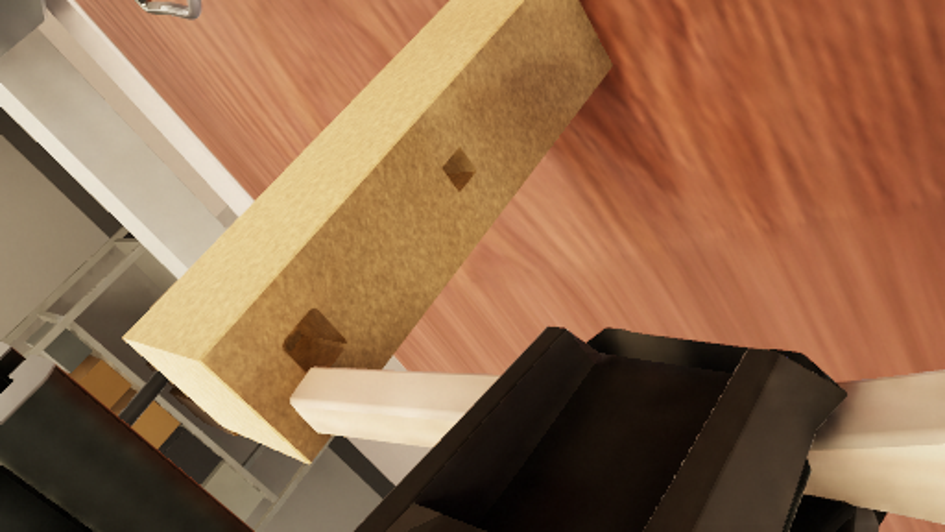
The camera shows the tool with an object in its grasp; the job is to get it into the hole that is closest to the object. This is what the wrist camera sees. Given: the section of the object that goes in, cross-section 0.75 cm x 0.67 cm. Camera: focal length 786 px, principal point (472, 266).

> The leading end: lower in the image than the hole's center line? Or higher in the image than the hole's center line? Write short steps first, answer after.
Leading end at (313, 399), hole at (315, 344)
Gap along the axis ≈ 2.1 mm
Pushed straight in, it lands at (305, 397)
Its miss has a component of 53.2 px down in the image
Scale that way ≈ 7.17 px/mm
Offset = 53.2 / 7.17 = 7.4 mm
Answer: Lower

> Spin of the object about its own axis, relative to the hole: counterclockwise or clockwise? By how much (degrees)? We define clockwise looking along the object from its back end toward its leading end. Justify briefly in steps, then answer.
Across its leading end, its midline runs from (299, 418) to (325, 380)
Matched to the hole, that would run from (300, 418) to (325, 380)
So it's rolled about 1° clockwise
Answer: Clockwise, 1°

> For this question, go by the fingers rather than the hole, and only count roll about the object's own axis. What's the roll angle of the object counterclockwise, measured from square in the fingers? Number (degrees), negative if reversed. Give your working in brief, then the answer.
Across its leading end, its midline runs from (299, 418) to (325, 380)
Square in the fingers, that would run from (300, 418) to (325, 380)
So it's rolled about 1° clockwise
Answer: -1

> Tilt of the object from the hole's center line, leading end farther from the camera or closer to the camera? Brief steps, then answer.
If it were straight, the object would be seen about 32° from end-on
It's seen about 39° from end-on
Its back end leans 39 - 32 = 7° farther from the camera, so its leading end points closer to the camera
Answer: Closer

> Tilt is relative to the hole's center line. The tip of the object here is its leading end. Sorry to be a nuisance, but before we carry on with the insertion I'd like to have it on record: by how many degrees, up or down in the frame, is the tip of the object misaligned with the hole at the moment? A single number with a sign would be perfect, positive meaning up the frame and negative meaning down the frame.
-7°

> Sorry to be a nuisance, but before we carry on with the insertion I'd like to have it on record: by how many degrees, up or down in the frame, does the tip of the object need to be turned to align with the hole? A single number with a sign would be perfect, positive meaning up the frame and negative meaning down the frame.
+7°
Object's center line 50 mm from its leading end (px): (636, 434)
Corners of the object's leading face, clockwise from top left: (310, 363), (340, 397), (315, 434), (283, 401)
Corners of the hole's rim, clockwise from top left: (313, 305), (349, 343), (317, 384), (279, 345)
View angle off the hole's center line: 31°
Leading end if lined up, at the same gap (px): (323, 346)
